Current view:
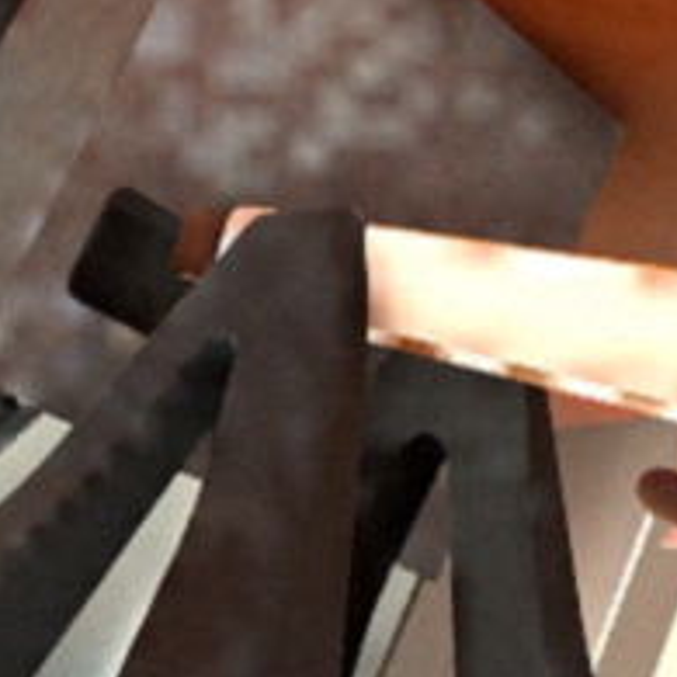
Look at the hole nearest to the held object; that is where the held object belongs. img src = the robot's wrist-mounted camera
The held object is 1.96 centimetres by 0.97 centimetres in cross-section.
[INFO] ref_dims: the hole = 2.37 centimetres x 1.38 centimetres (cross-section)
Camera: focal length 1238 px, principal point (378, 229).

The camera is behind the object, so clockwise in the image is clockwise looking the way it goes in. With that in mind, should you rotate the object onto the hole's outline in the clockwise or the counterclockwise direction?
Rotate it in the clockwise direction.

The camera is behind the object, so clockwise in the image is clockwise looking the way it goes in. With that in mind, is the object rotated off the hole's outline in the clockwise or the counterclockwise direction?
It's rotated off in the counterclockwise direction.

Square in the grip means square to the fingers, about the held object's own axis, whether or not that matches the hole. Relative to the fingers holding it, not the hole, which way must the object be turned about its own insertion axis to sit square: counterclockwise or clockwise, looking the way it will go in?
Clockwise

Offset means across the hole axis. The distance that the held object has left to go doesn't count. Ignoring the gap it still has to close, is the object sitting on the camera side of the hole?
No

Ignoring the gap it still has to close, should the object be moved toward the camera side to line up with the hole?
Yes

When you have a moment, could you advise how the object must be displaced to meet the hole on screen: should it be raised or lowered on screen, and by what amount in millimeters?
Lowered, 4 mm
